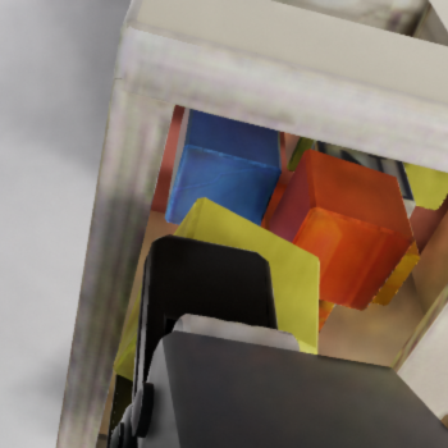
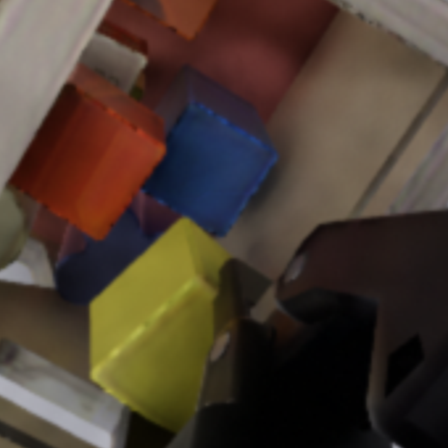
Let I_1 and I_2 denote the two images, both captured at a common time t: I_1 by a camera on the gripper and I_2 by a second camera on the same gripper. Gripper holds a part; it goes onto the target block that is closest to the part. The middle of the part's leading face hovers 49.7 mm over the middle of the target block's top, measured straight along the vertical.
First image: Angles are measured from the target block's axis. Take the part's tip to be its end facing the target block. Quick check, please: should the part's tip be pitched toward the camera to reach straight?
Yes
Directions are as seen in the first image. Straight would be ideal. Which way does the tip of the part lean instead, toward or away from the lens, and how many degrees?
Away from the lens, 2°
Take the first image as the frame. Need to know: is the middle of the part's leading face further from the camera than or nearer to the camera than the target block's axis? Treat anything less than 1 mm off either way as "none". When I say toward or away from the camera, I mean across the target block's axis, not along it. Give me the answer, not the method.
nearer
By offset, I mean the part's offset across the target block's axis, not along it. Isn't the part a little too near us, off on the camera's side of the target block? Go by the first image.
Yes
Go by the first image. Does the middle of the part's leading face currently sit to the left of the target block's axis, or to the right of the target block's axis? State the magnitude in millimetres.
right, 2.9 mm
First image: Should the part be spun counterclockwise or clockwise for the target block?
Counterclockwise
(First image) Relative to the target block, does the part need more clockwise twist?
No.
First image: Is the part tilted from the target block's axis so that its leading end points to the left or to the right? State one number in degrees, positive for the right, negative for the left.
5
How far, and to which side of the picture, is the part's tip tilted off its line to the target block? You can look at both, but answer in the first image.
5° to the right
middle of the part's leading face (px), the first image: [227, 270]
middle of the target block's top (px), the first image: [221, 197]
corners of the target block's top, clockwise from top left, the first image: [184, 144], [284, 170], [253, 245], [162, 222]
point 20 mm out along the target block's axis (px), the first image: [218, 240]
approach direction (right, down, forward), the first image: [0.06, -0.66, 0.75]
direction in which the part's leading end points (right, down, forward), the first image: [0.15, -0.62, 0.77]
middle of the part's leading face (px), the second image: [183, 300]
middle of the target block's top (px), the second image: [207, 171]
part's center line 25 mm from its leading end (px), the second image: [196, 363]
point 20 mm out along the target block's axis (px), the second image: [212, 195]
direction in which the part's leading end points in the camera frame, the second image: [-0.11, -0.34, 0.93]
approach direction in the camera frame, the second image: [-0.03, -0.28, 0.96]
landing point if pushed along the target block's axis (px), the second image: [178, 221]
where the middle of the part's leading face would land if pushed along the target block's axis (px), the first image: [233, 151]
